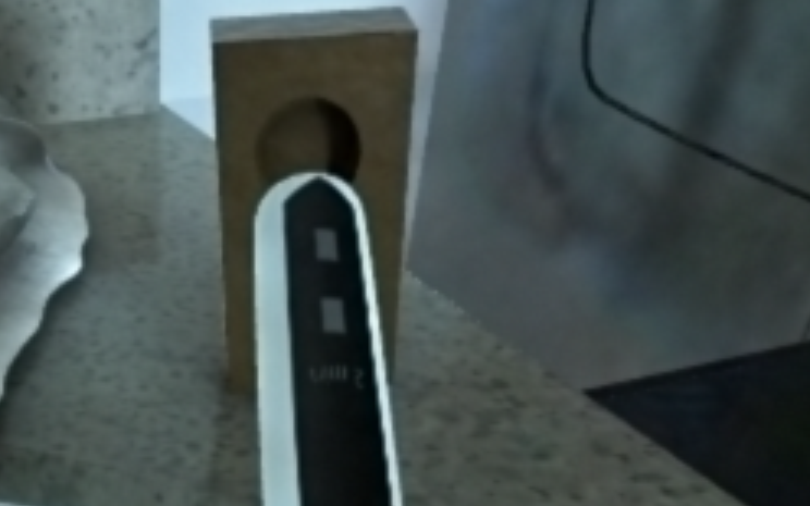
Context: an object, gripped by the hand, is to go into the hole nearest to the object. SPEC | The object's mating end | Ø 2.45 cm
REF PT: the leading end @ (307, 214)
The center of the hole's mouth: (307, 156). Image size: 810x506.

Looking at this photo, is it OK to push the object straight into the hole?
No. Swing the object's back end 6.4 degrees to the right and 19.5 degrees toward the viewer, pivoting on its leading end. Shift the object 3.4 mm to the right and 6.1 mm away from the viewer. Then slide it straight in.
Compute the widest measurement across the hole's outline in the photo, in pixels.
116 px
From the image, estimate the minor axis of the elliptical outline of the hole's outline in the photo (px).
105 px
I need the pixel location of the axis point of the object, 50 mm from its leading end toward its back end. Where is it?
(325, 396)
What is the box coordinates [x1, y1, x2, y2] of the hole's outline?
[253, 96, 361, 211]
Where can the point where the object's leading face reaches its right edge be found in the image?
(360, 201)
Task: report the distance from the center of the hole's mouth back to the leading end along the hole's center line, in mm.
52.2 mm
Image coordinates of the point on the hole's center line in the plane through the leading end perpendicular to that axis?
(329, 236)
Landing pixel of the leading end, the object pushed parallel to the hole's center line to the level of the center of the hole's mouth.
(288, 137)
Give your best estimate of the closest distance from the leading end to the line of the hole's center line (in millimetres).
7.0 mm
